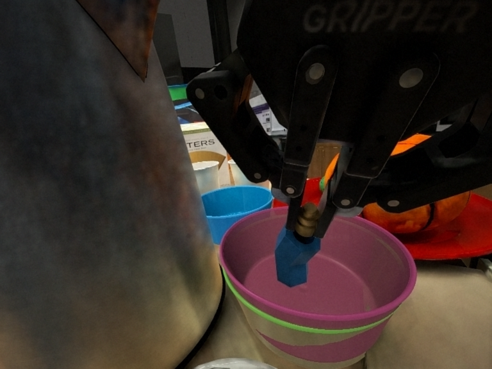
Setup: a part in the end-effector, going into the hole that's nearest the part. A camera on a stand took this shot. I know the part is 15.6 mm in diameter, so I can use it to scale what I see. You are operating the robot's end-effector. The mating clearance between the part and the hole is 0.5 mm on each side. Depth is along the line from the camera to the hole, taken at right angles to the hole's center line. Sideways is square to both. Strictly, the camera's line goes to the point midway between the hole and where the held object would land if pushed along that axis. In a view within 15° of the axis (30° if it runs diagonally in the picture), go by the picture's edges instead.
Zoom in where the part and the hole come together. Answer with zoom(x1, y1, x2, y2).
zoom(260, 160, 360, 260)
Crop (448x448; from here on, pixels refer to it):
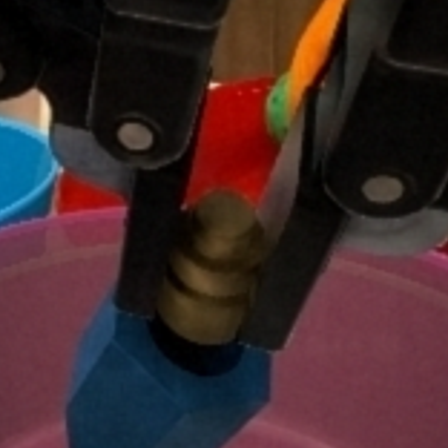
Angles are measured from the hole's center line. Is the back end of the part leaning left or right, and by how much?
Left, 11.0°
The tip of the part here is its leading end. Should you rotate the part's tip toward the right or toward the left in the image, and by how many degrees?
Toward the left, 11.0°
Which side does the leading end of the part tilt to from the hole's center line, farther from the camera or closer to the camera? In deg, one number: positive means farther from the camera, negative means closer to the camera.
+10.7
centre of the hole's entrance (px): (195, 328)
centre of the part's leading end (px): (202, 301)
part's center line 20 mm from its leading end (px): (222, 228)
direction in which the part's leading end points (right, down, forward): [0.09, 0.69, 0.72]
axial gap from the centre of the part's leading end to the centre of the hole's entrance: 4.6 mm
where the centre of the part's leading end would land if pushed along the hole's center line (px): (191, 316)
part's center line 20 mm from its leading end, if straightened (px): (258, 228)
